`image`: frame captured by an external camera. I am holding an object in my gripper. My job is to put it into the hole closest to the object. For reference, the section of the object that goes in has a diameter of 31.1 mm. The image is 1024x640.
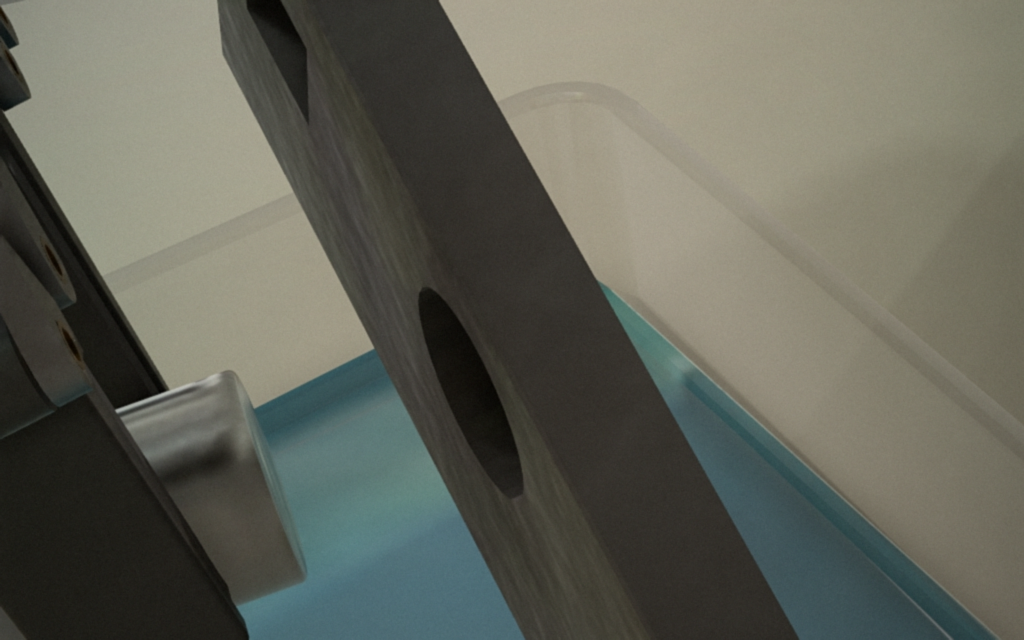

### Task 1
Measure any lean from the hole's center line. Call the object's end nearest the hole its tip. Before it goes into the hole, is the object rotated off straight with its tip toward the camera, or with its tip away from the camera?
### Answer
It's rotated with its tip toward the camera.

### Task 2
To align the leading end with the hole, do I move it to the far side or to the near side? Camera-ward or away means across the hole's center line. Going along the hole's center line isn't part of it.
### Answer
near side

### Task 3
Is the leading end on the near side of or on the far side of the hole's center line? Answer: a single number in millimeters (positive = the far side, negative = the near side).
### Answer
+2.1

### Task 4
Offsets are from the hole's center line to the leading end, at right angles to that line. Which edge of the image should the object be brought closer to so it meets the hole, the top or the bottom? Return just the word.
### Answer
bottom

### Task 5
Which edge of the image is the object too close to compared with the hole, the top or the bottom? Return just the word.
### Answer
top

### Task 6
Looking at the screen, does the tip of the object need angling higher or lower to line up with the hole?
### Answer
Higher

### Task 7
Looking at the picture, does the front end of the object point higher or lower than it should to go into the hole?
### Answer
lower
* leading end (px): (271, 474)
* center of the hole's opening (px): (469, 394)
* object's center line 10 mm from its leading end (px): (203, 498)
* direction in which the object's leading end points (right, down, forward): [0.94, -0.33, 0.06]
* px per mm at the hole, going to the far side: 1.5
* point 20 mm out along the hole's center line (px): (340, 451)

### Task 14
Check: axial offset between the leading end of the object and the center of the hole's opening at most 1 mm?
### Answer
no
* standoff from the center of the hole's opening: 29.6 mm
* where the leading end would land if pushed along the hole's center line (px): (463, 388)
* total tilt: 11 deg
